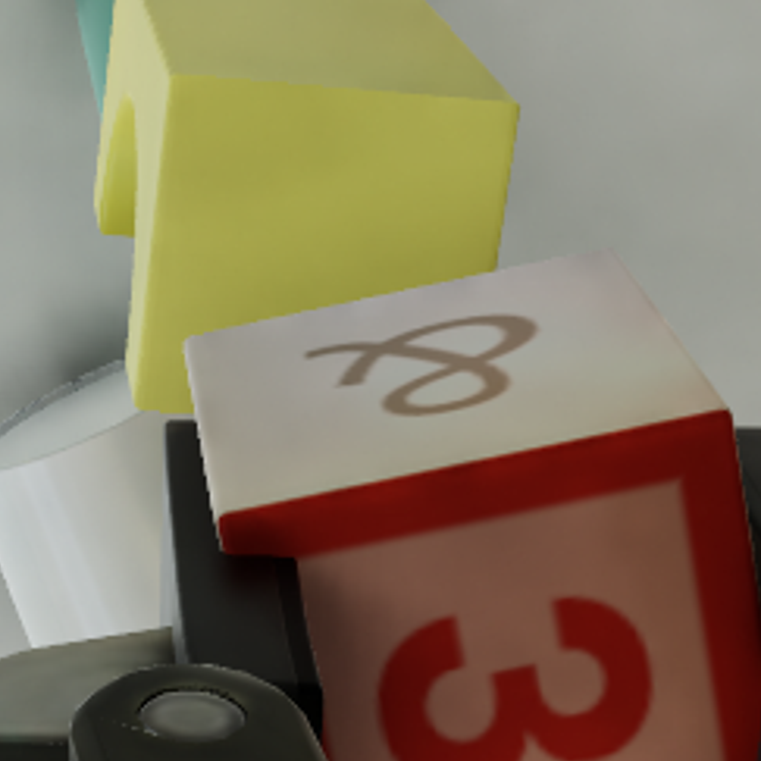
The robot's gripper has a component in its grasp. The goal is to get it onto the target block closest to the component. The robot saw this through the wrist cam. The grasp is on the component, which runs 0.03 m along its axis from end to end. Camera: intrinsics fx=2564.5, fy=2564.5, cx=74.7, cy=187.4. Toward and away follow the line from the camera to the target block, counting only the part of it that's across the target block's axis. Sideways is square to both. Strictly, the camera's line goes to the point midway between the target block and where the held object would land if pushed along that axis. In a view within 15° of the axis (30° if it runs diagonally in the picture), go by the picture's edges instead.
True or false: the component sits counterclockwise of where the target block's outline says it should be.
True.

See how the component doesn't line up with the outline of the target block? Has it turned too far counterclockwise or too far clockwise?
counterclockwise

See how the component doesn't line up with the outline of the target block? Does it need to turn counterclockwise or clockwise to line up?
clockwise

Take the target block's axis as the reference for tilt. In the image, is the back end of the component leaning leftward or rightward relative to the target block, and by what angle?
Leftward, 2°

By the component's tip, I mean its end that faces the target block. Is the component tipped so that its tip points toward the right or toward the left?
Its tip points toward the right.

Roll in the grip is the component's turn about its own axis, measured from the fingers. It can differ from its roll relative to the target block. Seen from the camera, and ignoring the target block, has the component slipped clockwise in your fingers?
No

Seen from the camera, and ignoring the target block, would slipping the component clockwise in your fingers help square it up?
Yes

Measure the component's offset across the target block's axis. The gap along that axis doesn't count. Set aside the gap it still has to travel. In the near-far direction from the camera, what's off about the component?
It's too far from the camera.

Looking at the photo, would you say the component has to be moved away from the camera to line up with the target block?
No
